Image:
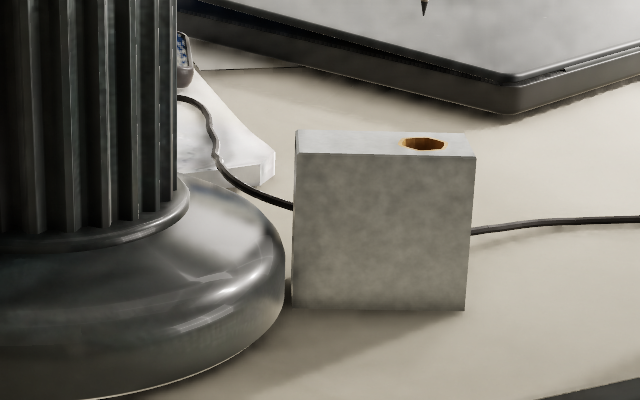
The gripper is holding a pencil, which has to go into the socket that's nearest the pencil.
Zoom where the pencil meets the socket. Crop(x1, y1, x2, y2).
crop(260, 0, 490, 230)
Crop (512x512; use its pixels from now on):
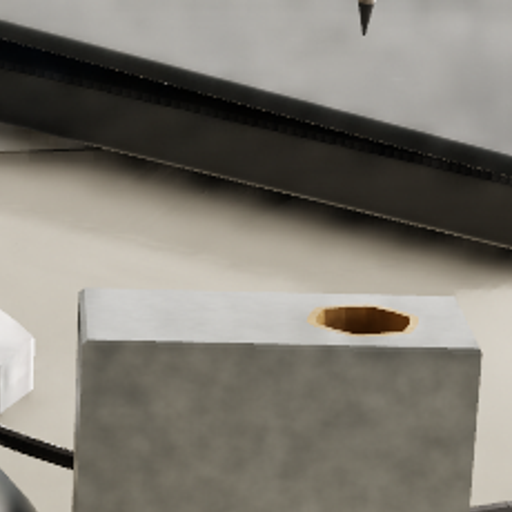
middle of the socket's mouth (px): (362, 320)
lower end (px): (363, 35)
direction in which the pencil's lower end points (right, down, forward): [-0.05, 0.94, 0.33]
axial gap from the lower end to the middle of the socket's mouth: 38 mm
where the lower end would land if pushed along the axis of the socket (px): (344, 336)
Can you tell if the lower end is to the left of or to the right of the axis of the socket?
left
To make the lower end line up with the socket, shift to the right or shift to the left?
right
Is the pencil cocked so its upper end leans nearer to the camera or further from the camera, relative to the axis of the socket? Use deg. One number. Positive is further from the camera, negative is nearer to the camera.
0
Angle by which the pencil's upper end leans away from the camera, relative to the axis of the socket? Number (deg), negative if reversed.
0
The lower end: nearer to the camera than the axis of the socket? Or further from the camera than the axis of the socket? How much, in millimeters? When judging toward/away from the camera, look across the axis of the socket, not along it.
nearer, 7 mm
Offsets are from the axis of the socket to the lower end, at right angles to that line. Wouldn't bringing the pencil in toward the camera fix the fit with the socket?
No
